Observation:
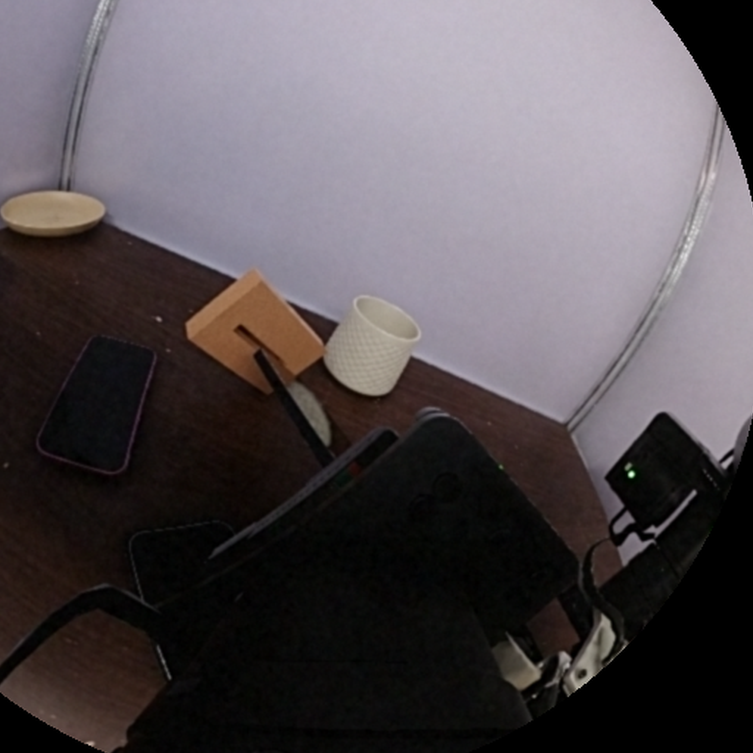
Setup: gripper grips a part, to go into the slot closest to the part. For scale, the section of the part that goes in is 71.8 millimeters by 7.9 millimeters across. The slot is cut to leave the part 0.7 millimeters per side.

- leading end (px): (279, 368)
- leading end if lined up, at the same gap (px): (272, 371)
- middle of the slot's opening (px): (262, 349)
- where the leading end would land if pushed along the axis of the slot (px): (269, 345)
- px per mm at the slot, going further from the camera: 0.8
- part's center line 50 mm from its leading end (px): (307, 408)

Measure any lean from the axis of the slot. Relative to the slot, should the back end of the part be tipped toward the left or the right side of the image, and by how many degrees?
Toward the left side, 7 degrees

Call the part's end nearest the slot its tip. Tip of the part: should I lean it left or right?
Right.

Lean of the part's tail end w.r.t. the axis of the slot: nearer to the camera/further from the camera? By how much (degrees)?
nearer, 6 deg

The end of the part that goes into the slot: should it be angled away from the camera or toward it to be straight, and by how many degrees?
Toward the camera, 6°
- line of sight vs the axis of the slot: 45 deg
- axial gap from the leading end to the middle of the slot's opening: 28.5 mm
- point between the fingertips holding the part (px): (356, 499)
